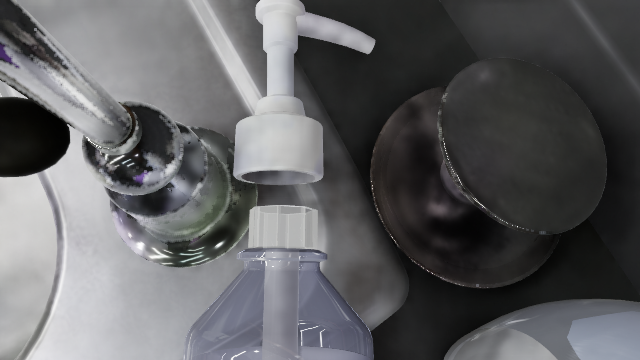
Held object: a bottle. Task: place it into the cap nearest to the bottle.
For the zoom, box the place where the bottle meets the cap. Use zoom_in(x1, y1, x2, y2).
zoom_in(150, 50, 460, 360)
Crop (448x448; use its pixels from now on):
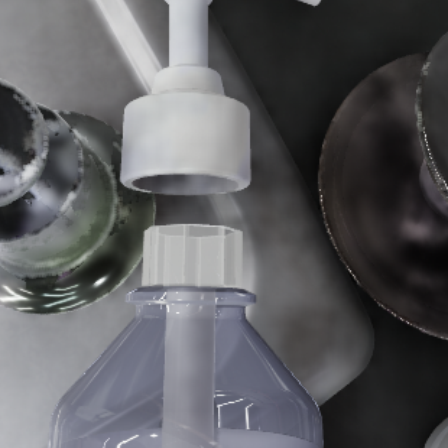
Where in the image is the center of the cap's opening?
[185, 184]
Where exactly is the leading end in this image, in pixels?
[193, 231]
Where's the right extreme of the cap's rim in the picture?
[239, 185]
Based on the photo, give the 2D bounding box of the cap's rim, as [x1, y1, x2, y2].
[131, 173, 239, 194]
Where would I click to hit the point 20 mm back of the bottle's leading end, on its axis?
[190, 340]
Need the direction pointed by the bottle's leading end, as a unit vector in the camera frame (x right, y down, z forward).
[0.01, -0.98, 0.21]
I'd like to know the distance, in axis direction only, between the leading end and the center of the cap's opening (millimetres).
8.4 mm
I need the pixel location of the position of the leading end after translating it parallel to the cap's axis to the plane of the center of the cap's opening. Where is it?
[193, 188]
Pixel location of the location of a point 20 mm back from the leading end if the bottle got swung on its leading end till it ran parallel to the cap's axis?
[191, 340]
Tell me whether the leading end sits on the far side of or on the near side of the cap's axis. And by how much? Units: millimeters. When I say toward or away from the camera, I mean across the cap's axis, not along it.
Far side, 2.9 mm
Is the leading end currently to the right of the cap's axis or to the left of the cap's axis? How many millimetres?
Right, 1.5 mm
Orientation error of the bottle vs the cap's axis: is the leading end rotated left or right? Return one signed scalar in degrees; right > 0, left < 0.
1
